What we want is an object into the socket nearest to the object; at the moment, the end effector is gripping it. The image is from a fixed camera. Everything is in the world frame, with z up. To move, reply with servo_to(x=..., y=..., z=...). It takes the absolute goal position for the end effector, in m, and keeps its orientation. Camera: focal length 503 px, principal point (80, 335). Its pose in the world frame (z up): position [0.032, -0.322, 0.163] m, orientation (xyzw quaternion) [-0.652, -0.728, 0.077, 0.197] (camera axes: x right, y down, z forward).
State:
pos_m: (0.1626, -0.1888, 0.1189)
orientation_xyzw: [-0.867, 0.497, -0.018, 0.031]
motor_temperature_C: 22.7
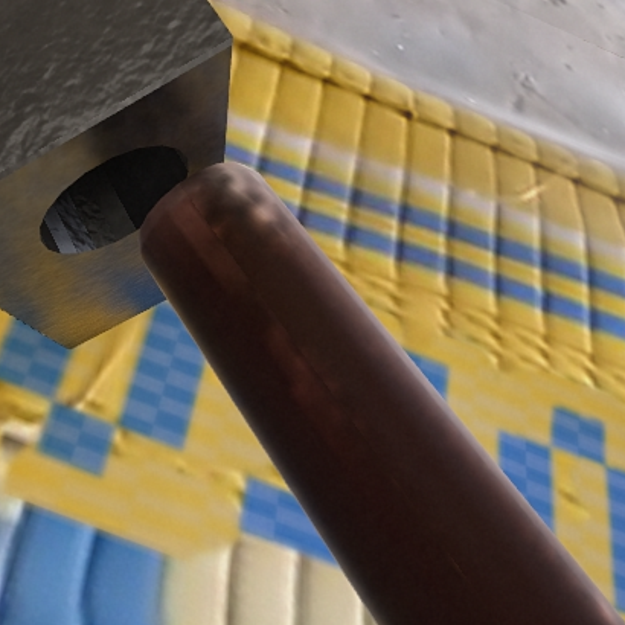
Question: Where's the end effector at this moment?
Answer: (0.1626, -0.1888, 0.1189)
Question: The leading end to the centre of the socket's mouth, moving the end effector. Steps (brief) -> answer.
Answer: Now at (0.1626, -0.1888, 0.1189)
Move by (0.0011, -0.0126, -0.0010)
x: 0.1626 + 0.0011 = 0.1637
y: -0.1888 - 0.0126 = -0.2014
z: 0.1189 - 0.0010 = 0.1179
=> servo_to(x=0.1637, y=-0.2014, z=0.1179)
